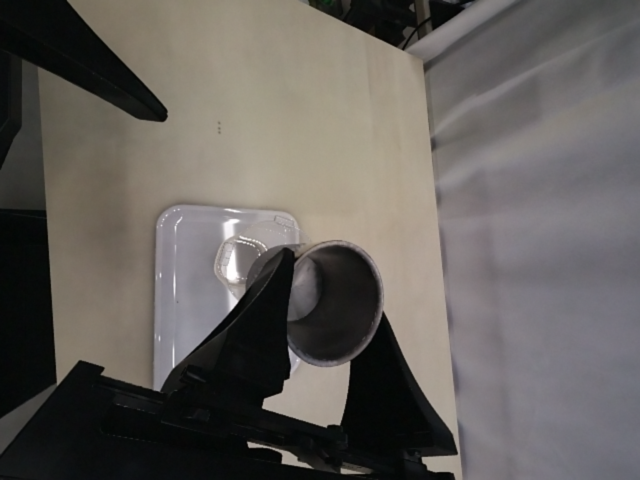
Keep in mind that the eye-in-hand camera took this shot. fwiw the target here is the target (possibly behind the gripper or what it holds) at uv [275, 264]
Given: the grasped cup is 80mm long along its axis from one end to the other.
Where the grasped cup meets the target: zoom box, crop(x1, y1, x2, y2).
crop(170, 180, 360, 370)
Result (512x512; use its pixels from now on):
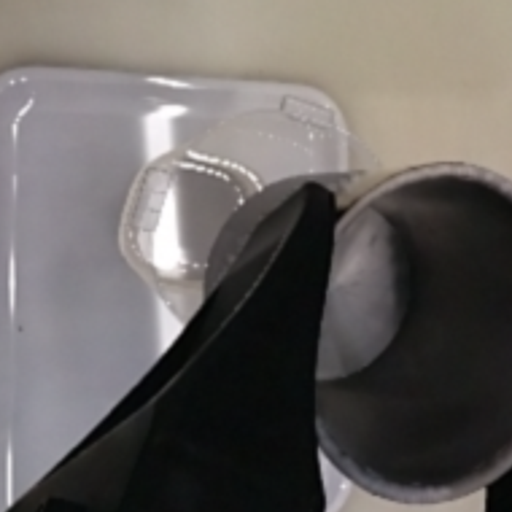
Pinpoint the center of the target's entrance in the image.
[285, 228]
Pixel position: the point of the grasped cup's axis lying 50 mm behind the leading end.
[387, 306]
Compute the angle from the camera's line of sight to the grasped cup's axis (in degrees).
22 deg
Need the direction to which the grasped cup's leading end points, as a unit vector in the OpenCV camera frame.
[-0.49, 0.05, 0.87]
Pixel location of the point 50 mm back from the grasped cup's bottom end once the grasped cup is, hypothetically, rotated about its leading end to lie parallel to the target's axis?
[387, 304]
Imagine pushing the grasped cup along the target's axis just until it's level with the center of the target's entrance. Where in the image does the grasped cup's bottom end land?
[310, 280]
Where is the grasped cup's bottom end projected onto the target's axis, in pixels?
[289, 229]
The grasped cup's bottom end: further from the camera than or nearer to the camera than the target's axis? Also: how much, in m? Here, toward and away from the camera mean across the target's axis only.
further, 0.0125 m
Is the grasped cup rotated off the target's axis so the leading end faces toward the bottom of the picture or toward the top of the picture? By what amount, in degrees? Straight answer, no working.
up, 1 deg
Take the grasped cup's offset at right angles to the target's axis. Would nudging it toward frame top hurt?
No
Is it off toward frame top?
No
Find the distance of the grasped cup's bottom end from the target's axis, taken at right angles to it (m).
0.0191 m
